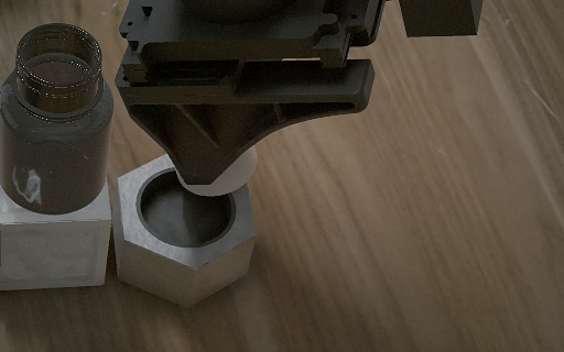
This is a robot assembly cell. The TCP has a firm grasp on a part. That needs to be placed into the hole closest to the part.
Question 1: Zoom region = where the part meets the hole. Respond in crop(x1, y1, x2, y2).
crop(130, 90, 350, 310)
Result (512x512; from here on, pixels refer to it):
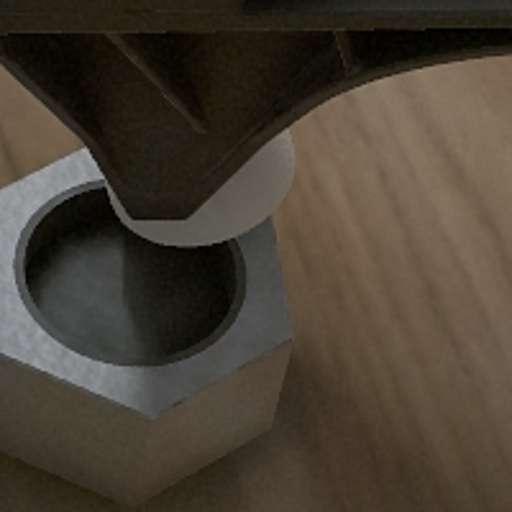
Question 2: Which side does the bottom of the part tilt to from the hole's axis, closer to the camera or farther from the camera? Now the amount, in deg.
Closer, 2 degrees
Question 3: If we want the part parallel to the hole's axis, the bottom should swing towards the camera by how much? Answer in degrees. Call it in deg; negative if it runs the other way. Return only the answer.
-2
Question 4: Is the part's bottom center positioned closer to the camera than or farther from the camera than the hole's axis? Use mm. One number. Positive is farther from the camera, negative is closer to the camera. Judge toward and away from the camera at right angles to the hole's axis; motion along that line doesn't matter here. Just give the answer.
20.4
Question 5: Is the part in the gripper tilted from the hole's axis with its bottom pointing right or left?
Right
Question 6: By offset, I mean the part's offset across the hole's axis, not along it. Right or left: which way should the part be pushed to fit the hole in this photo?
It should be pushed to the left.
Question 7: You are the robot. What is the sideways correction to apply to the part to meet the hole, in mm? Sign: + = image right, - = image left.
-10.2 mm
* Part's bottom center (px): (202, 175)
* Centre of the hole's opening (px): (130, 270)
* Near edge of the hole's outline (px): (113, 356)
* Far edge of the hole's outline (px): (147, 188)
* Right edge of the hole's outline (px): (235, 291)
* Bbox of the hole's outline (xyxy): [24, 185, 236, 358]
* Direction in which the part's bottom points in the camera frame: [0.16, 0.66, 0.74]
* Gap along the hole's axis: 8.1 mm
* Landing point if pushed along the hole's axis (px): (197, 199)
